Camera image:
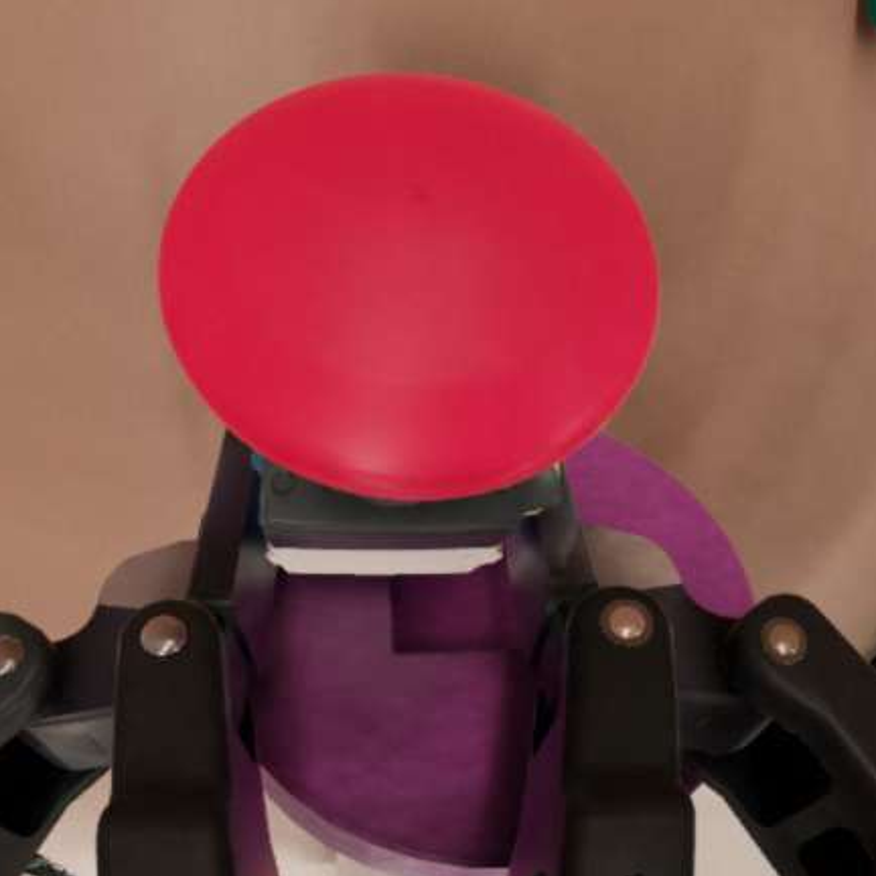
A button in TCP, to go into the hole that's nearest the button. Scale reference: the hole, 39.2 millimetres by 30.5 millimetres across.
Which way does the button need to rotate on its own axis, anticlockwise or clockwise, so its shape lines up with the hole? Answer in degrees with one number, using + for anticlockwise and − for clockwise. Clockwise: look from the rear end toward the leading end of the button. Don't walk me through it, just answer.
0

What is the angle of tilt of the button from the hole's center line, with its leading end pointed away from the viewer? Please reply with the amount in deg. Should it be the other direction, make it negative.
28

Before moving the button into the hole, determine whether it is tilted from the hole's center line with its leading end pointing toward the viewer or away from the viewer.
Away

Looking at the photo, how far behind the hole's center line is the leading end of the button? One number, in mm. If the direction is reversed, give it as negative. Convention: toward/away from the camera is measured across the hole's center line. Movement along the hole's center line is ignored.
7.9

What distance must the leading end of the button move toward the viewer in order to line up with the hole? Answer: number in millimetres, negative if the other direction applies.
7.9

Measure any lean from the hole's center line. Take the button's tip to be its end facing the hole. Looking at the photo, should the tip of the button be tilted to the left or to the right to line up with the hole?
To the right.

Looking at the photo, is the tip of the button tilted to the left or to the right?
To the left.

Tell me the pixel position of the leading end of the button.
(378, 501)

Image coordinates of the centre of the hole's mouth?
(497, 577)

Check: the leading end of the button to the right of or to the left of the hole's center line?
Left

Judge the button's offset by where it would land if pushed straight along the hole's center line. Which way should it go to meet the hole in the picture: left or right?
Right

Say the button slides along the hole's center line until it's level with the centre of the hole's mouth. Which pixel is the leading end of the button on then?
(376, 524)

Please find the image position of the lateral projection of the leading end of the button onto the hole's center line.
(505, 555)
